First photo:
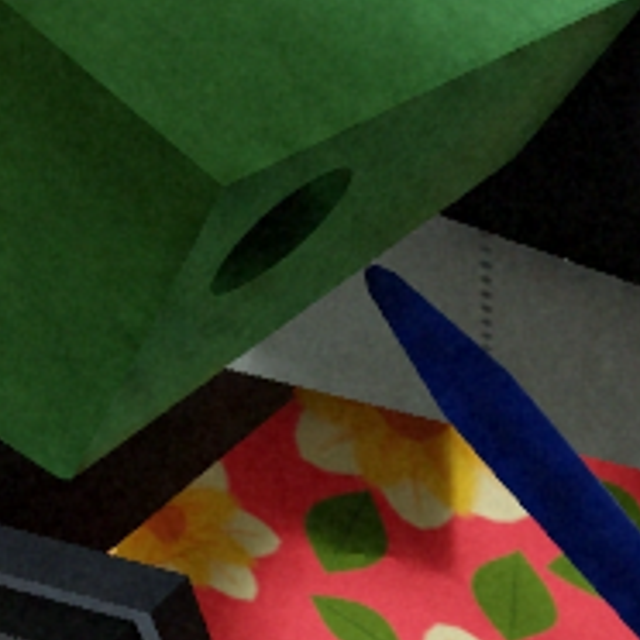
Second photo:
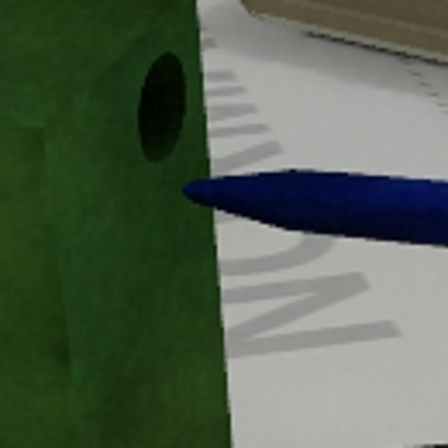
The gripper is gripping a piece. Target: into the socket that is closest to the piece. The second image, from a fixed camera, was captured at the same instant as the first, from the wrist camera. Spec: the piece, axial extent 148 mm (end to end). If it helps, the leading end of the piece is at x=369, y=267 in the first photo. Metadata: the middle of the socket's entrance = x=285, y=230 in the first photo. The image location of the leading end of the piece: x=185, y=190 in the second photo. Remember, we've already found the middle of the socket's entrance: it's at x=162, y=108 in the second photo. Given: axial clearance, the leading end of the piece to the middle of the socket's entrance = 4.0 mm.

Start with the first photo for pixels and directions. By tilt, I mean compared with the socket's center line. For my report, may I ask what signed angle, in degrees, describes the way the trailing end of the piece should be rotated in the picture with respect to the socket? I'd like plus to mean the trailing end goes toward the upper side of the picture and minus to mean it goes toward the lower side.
+9.3°
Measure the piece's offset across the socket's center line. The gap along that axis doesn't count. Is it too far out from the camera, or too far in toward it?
Too far out from the camera, 7.8 mm.
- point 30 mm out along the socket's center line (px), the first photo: x=620, y=515
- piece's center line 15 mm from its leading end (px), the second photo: x=313, y=201
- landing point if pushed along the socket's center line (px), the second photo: x=149, y=185
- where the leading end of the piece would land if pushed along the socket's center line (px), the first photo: x=325, y=229
